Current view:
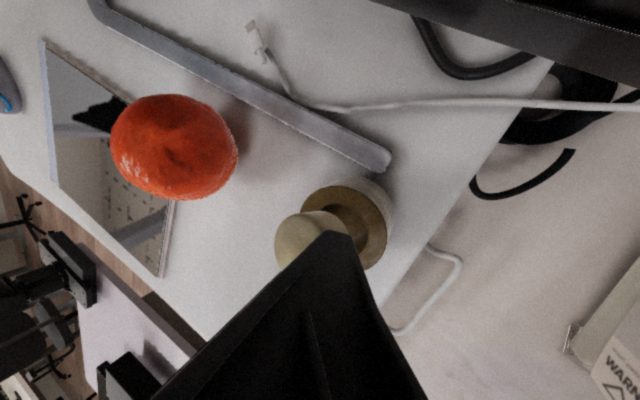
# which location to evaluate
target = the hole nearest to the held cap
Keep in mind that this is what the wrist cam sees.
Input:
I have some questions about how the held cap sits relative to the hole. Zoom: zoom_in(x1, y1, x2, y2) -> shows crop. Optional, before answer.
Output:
zoom_in(230, 90, 410, 270)
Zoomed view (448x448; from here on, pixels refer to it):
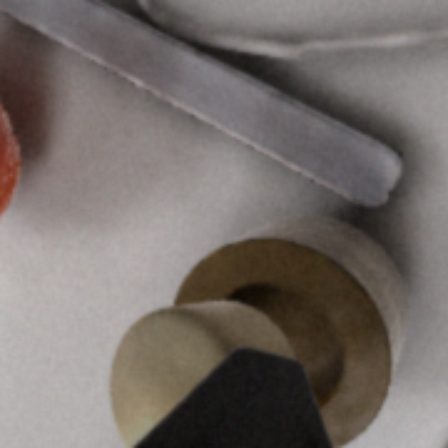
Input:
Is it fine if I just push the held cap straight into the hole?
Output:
Not yet. Tilt the held cap's tail end 11° right and 12° down in the image, pivoting on its leading end. Shift the held cap 2 mm left and 7 mm down in the image. Then push it straight in.
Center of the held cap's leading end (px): [229, 381]
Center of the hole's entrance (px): [270, 353]
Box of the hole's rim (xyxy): [204, 282, 343, 419]
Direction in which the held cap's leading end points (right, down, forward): [0.57, -0.03, 0.82]
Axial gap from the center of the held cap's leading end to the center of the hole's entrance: 29 mm
